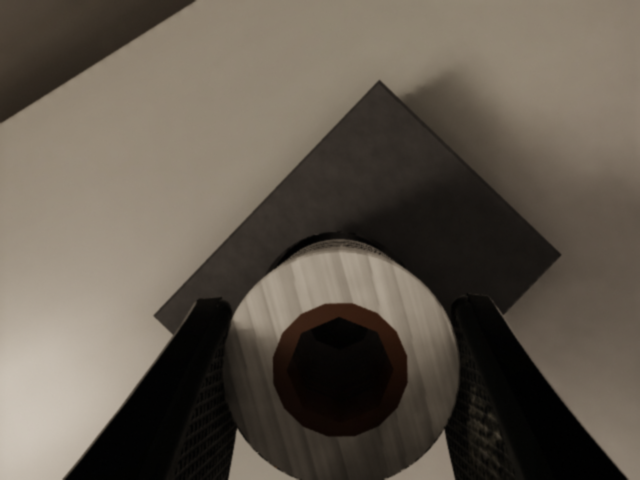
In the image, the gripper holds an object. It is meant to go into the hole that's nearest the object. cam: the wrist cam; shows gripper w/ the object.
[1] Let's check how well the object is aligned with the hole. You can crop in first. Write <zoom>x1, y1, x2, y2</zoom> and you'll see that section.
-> <zoom>190, 110, 540, 460</zoom>
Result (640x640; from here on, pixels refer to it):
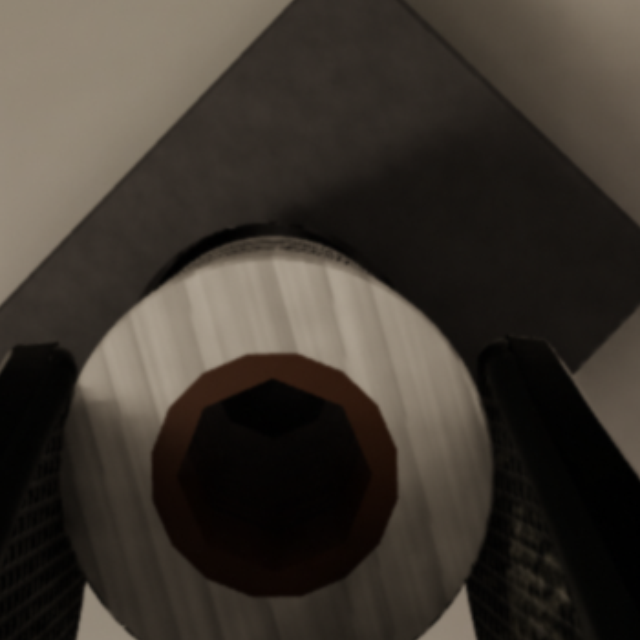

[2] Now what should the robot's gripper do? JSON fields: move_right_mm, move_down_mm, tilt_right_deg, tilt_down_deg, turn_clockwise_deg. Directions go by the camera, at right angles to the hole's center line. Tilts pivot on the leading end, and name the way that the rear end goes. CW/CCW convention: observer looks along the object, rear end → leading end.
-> {"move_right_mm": -0.2, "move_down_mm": 0.5, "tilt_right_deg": 1, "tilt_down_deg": -2, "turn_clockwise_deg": 0}

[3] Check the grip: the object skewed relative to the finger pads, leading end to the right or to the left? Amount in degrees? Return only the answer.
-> 0 deg
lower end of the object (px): (273, 376)
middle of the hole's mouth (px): (269, 373)
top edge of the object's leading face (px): (273, 236)
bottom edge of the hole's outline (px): (269, 523)
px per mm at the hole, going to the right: 7.8
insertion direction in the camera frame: [0.01, -0.01, 1.00]
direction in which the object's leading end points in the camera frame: [0.03, -0.03, 1.00]
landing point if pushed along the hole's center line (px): (271, 369)
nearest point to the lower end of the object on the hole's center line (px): (271, 380)
